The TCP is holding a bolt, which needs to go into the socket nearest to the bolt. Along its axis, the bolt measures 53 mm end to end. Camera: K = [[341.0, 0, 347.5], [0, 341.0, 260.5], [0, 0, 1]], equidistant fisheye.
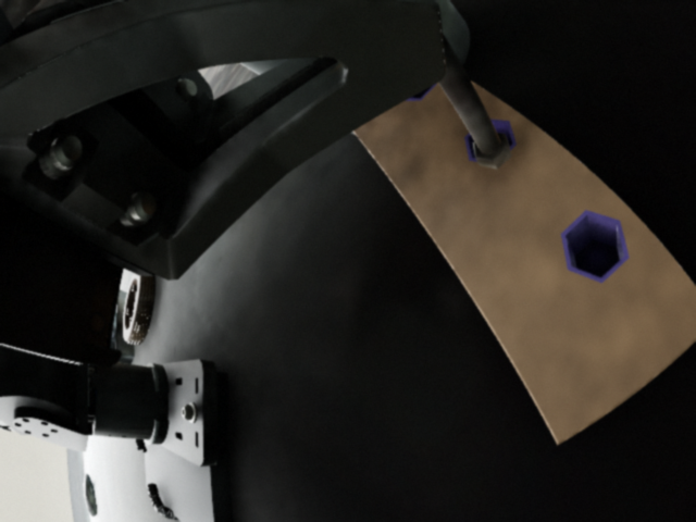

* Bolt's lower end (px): [494, 154]
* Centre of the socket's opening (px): [489, 140]
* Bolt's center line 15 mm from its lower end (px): [473, 114]
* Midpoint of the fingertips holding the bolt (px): [434, 21]
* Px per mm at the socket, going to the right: 3.8
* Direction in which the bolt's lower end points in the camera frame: [0.60, 0.29, 0.74]
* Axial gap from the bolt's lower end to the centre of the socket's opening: 3 mm
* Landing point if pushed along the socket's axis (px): [499, 160]
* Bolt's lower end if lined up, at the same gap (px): [484, 134]
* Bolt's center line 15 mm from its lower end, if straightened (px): [467, 118]
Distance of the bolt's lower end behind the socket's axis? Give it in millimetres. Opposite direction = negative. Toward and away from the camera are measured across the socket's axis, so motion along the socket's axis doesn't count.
-7
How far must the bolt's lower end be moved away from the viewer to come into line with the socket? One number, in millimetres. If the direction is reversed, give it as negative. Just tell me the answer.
+7
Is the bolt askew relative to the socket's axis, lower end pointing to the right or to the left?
Left
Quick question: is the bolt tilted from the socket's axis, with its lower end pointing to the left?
Yes
